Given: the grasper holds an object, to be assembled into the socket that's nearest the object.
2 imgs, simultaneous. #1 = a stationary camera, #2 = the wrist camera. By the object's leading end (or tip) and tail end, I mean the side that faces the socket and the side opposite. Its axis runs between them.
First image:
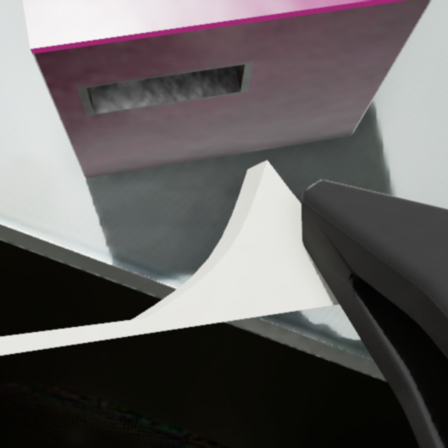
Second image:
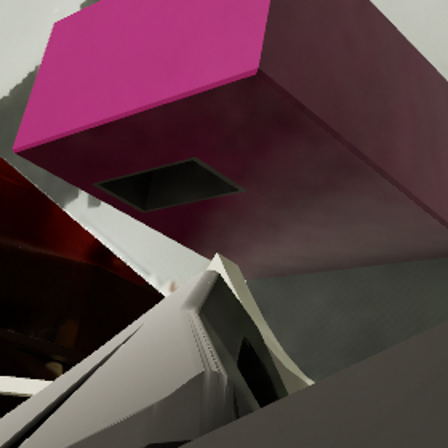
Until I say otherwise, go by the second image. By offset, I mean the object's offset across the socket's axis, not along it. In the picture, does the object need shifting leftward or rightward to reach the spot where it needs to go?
It needs shifting leftward.
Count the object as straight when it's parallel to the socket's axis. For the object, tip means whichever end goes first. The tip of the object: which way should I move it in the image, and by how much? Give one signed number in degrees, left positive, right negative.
-3°
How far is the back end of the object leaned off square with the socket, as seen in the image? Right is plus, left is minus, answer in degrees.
3°
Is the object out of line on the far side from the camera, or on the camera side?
On the camera side, 5.6 mm.
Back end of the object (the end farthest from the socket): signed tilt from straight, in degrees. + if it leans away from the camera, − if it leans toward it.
6°
